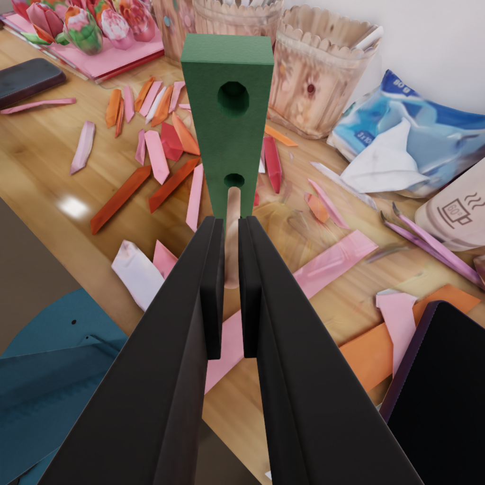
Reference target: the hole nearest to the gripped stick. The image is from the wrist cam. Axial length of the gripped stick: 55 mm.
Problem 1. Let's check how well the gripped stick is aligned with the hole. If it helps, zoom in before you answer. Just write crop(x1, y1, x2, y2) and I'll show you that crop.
crop(180, 130, 310, 260)
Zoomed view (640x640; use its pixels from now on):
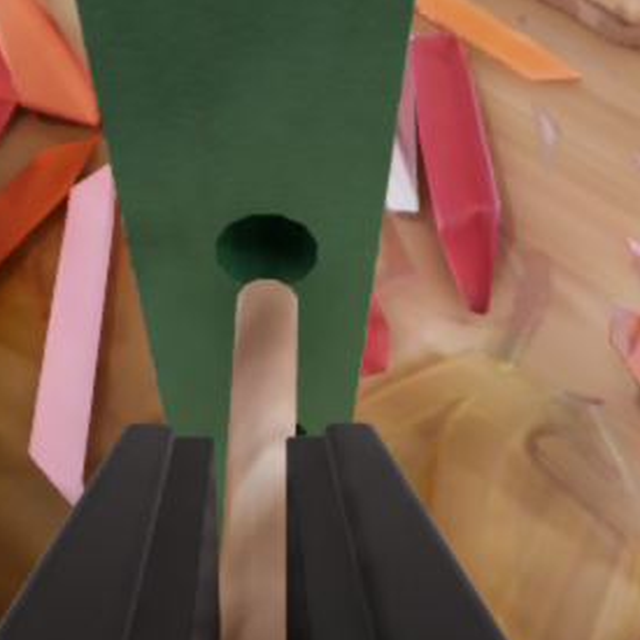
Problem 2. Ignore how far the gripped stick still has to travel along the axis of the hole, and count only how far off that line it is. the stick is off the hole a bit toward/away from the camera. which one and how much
toward, 5.5 mm
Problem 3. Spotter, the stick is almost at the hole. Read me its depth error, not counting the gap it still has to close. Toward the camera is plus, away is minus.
+5.5 mm
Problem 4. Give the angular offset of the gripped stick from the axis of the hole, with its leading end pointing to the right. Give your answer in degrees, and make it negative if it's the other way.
1
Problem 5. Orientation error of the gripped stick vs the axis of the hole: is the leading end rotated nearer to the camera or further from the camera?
further
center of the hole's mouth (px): (266, 253)
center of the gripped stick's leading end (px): (267, 298)
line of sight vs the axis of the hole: 47 deg
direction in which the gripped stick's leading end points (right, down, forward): [0.00, -0.85, 0.53]
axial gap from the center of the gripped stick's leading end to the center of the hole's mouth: 11.7 mm
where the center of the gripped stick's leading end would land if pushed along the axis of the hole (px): (268, 220)
